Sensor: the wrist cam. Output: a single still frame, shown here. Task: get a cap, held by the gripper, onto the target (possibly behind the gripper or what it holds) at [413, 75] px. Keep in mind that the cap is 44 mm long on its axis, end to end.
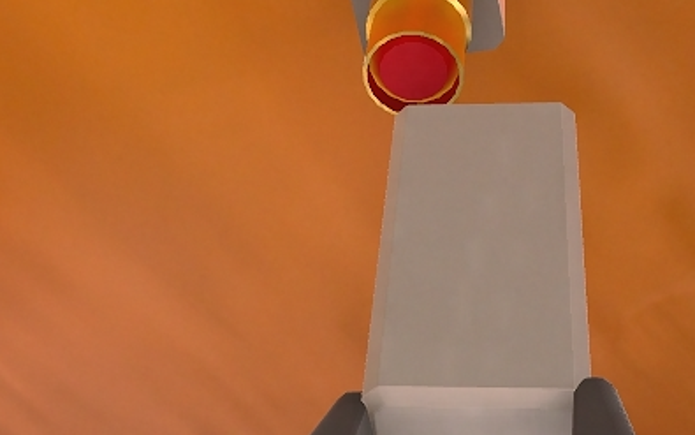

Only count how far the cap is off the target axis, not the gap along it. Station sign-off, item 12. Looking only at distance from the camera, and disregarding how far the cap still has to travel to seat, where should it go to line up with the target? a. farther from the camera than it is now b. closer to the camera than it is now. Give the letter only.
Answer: b
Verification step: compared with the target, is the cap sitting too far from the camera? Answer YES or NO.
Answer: YES
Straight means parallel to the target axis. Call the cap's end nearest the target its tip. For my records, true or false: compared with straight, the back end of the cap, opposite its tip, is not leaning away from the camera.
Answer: False
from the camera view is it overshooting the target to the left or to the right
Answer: to the right
